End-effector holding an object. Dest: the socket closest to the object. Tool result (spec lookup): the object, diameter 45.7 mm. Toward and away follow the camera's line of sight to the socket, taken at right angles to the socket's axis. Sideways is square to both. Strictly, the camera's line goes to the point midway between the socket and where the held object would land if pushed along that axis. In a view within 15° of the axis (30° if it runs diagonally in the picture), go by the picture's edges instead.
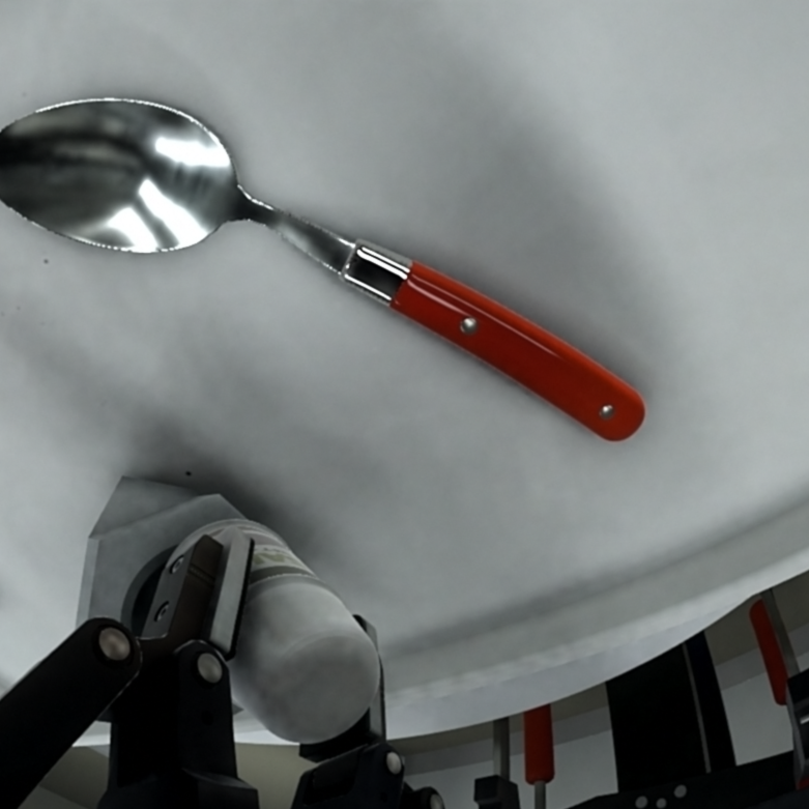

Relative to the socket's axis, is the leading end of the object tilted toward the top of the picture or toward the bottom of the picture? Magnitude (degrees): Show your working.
Leading end at (230, 588)
50 mm back along its center line: (289, 652)
If it were straight, that would be at (312, 612)
The difference has a component of 45.7 px toward the bottom of the picture
At about 4.17 px/mm, that's 45.7 / 4.17 = 11.0 mm
Its back end leans asin(11.0 / 50) = 13° that way, so its leading end points toward the top of the picture
Answer: up, 13°
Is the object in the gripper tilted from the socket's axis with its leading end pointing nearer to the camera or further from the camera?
further
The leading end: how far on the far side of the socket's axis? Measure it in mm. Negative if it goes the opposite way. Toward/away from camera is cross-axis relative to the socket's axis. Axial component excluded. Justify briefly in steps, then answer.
Leading end at (230, 588), socket at (200, 621)
Gap along the axis ≈ 5.4 mm
Pushed straight in, it lands at (224, 586)
Its miss has a component of 9.0 px further from the camera
Scale that way ≈ 2.81 px/mm
Offset = 9.0 / 2.81 = 3.2 mm
Answer: 3.2
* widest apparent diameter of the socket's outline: 140 px
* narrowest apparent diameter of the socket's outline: 130 px
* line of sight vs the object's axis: 25°
